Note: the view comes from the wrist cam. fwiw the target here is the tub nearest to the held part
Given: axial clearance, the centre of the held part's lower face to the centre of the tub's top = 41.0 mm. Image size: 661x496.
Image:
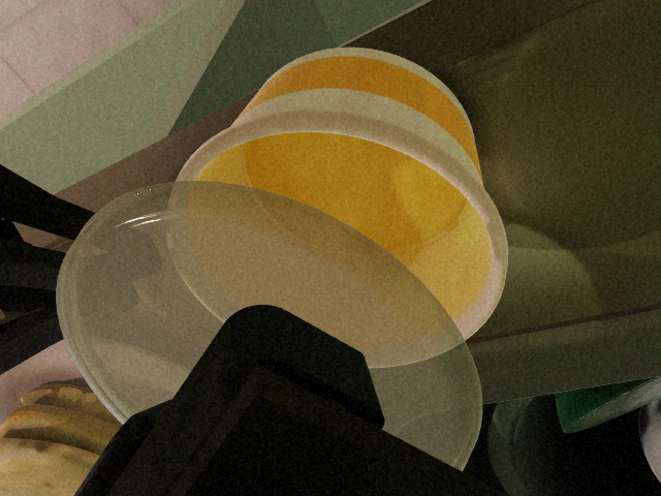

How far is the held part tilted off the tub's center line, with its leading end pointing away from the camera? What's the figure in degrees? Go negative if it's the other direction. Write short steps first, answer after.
If it were straight, the held part would be seen about 57° from end-on
It's seen about 53° from end-on
Its tail end leans 57 - 53 = 4° towards the camera, so its leading end points away from the camera
=> 4
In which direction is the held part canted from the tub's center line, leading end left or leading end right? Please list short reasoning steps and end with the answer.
Leading end at (262, 366)
10 mm back along its center line: (246, 395)
If it were straight, that would be at (252, 398)
The difference has a component of 6.7 px left
At about 3.91 px/mm, that's 6.7 / 3.91 = 1.7 mm
Its tail end leans asin(1.7 / 10) = 10° that way, so its leading end points right
=> Right
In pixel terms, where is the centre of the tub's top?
(330, 265)
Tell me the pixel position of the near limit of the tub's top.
(371, 129)
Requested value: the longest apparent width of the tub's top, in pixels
348 px
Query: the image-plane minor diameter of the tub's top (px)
237 px
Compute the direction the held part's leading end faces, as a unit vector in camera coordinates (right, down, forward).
[0.32, -0.59, 0.74]
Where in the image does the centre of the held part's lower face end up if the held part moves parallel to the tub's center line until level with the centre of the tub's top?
(294, 258)
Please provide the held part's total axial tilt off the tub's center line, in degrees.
11°
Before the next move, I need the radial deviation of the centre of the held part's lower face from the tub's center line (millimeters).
11.3 mm
